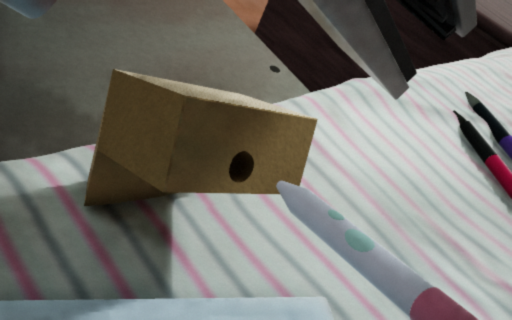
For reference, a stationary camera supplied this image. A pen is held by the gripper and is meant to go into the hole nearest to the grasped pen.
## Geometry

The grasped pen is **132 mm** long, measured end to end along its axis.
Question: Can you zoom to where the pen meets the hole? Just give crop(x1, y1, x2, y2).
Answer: crop(210, 70, 390, 250)
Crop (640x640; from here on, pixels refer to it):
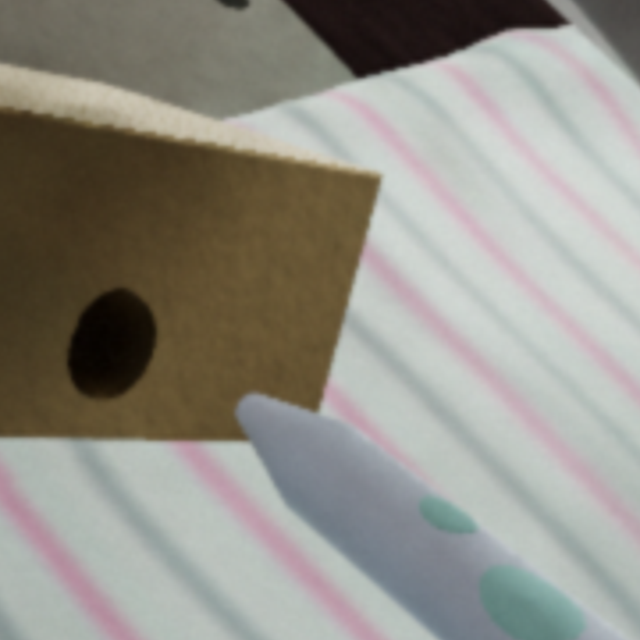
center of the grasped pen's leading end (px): x=249, y=408
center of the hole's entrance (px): x=113, y=344
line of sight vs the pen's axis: 43°
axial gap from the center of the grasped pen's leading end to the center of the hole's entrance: 20.2 mm
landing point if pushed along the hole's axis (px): x=109, y=341
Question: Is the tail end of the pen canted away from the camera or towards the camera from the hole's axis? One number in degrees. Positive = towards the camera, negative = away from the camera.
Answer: 7
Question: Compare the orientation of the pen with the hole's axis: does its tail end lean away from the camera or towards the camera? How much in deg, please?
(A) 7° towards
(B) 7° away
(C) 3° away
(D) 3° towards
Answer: A
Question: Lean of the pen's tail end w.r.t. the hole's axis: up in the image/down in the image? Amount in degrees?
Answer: down, 10°
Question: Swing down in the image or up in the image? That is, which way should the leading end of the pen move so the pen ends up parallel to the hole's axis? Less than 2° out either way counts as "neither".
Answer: down
